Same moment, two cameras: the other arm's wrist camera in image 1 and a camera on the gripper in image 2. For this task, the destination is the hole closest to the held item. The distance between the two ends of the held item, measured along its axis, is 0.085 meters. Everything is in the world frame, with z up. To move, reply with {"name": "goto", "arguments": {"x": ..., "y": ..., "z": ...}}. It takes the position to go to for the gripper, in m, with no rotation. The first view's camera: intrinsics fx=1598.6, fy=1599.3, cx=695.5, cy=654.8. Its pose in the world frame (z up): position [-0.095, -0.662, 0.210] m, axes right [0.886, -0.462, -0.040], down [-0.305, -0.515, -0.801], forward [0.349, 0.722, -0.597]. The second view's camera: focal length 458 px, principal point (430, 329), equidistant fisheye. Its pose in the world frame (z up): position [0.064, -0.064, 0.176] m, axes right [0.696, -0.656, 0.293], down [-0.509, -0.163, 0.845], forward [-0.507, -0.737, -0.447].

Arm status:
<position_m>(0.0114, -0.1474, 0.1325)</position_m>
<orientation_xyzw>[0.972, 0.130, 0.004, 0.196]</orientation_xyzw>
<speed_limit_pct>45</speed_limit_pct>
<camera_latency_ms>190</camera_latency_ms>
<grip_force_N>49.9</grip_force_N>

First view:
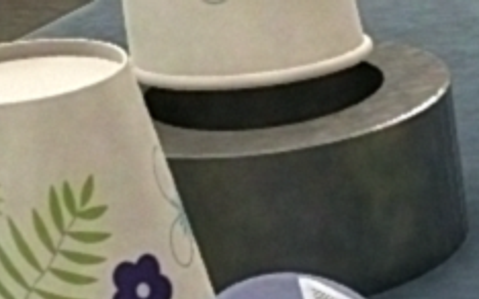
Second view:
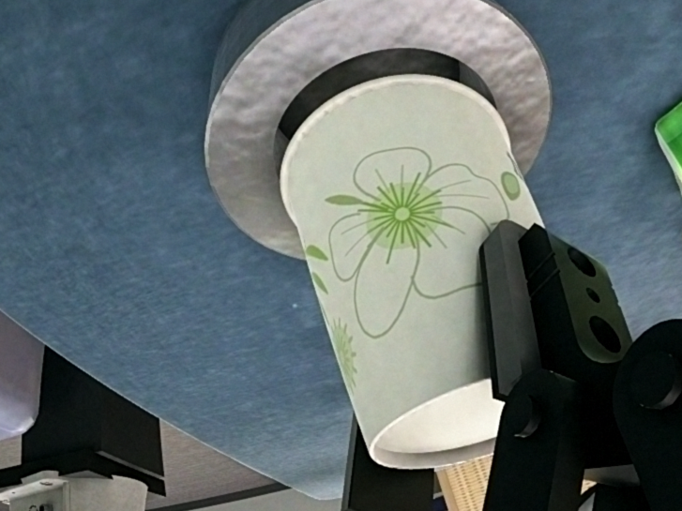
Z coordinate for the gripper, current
0.1325
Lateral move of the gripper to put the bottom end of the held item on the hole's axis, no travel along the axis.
{"name": "goto", "arguments": {"x": 0.0140, "y": -0.1443, "z": 0.1325}}
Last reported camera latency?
190 ms
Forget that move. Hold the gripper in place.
{"name": "goto", "arguments": {"x": 0.0114, "y": -0.1474, "z": 0.1325}}
